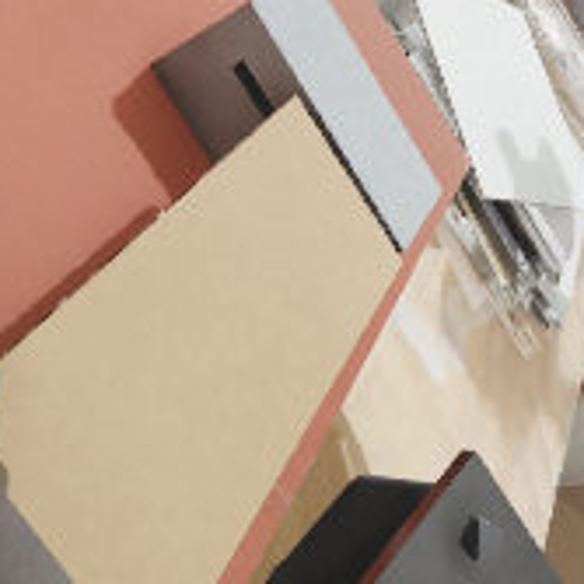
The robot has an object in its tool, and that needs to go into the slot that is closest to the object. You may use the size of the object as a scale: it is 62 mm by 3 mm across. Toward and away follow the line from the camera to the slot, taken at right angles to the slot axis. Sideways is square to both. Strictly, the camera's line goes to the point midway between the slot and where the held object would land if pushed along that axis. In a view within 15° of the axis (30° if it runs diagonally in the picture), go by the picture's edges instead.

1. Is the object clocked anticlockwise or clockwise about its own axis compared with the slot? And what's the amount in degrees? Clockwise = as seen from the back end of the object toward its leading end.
Anticlockwise, 1°

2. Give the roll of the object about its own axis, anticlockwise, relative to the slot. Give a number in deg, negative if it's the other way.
+1

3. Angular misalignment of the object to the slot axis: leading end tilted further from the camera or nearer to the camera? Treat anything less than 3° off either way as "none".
none
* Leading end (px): [346, 181]
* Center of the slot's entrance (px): [290, 148]
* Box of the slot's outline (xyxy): [231, 59, 348, 234]
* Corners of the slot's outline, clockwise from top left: [231, 66], [243, 59], [348, 229], [336, 234]
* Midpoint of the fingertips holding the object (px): [57, 566]
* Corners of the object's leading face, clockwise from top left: [288, 99], [296, 94], [403, 262], [395, 265]
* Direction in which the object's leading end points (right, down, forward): [0.36, -0.37, 0.86]
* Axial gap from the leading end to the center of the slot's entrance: 7.3 mm
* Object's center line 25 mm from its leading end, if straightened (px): [317, 217]
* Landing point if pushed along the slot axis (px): [354, 172]
